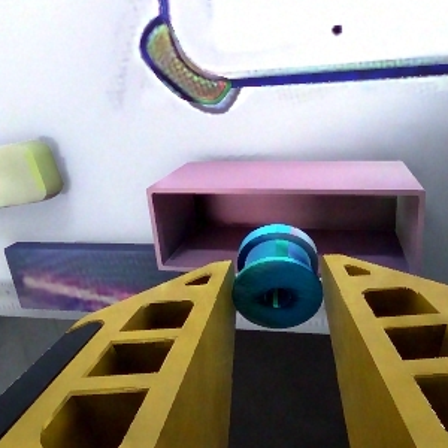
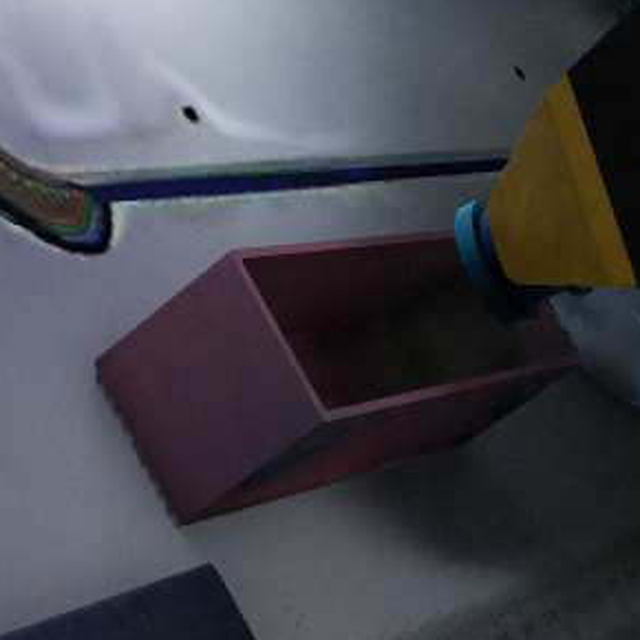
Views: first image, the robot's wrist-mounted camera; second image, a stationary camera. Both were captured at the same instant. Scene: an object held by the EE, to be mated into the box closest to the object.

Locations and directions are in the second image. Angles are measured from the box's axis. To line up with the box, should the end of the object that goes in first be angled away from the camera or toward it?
away

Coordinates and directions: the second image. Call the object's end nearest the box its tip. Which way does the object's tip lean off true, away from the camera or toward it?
Toward

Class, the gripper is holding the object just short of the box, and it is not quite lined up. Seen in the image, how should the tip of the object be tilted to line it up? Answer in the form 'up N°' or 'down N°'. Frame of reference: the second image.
down 11°

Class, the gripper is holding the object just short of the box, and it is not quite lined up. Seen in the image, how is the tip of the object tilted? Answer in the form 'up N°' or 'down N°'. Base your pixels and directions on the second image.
up 11°

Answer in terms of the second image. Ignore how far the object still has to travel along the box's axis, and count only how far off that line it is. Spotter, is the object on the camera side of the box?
No

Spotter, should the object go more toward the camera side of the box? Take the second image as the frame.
Yes
